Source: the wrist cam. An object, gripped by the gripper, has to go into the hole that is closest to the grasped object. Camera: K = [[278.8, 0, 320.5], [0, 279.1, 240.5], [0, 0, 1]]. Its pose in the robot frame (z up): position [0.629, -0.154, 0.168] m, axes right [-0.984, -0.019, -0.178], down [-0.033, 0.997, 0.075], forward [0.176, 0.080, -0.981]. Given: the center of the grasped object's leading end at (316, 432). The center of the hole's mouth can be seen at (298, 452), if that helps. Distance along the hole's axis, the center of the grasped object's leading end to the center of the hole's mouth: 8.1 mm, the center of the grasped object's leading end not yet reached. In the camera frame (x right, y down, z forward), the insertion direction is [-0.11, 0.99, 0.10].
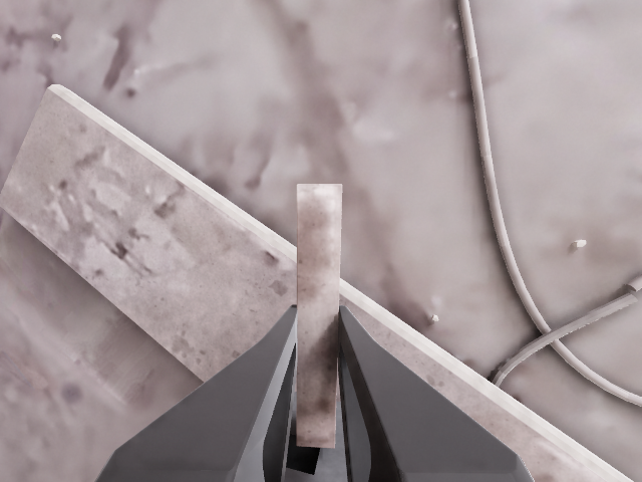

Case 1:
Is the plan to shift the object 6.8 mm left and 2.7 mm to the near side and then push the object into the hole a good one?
No. Tilt the object's rear end 5 degrees right and 4 degrees to the far side, pivoting on its leading end. Roll it 9 degrees clockwise, as seen from its rear end. Then make that move, and push it straight in.

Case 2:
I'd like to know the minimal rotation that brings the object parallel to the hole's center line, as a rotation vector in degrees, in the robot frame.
[5, 0, -5]

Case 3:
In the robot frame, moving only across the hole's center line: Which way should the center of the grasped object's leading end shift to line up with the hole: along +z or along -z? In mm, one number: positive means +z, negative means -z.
3.6

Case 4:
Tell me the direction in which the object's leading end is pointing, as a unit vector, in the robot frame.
[0.01, 1.00, -0.09]

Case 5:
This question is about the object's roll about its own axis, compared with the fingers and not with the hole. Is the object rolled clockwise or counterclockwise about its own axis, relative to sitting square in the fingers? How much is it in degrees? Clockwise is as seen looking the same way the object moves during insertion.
clockwise, 2 degrees

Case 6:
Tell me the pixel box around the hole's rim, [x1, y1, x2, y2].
[272, 432, 321, 475]

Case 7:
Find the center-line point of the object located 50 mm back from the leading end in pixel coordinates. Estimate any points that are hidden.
(318, 325)

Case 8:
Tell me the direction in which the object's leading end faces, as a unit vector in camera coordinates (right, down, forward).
[-0.02, 0.99, 0.17]

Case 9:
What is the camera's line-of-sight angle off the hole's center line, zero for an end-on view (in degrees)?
47 degrees

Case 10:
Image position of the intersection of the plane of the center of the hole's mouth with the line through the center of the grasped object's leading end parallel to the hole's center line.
(314, 449)

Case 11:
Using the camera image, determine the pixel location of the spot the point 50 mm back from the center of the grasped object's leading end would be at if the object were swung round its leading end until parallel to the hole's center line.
(329, 322)

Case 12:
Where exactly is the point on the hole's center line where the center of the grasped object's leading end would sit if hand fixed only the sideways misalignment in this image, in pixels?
(300, 434)
